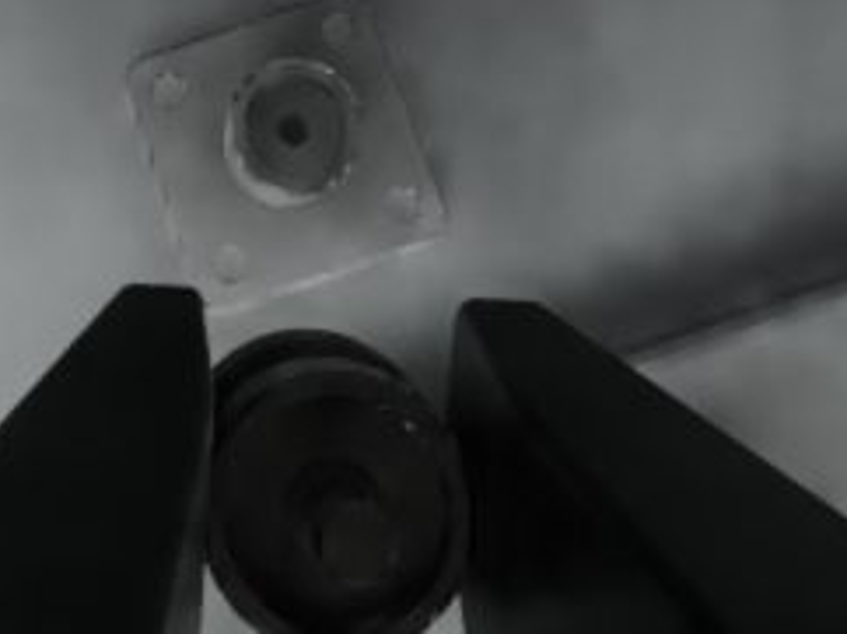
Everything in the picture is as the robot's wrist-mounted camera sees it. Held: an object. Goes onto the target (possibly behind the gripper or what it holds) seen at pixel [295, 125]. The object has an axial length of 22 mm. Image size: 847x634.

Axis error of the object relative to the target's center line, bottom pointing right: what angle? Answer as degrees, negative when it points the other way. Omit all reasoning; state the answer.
-2.6
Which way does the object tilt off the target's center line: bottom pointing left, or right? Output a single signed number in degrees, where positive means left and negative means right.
+2.6
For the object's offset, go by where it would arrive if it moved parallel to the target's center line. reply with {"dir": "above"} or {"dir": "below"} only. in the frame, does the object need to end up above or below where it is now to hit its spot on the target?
{"dir": "above"}
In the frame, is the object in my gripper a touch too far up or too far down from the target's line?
down
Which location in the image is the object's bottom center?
[306, 463]
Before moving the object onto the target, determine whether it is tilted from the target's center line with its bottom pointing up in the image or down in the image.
up
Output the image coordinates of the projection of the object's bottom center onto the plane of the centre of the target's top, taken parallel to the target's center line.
[300, 456]
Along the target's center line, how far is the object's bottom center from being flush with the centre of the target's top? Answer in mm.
Can't tell exactly when looking along the axis: roughly 2 to 15 mm. A look from the side would help.
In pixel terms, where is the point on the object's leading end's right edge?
[439, 463]
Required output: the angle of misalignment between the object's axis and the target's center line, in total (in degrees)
6.0 degrees
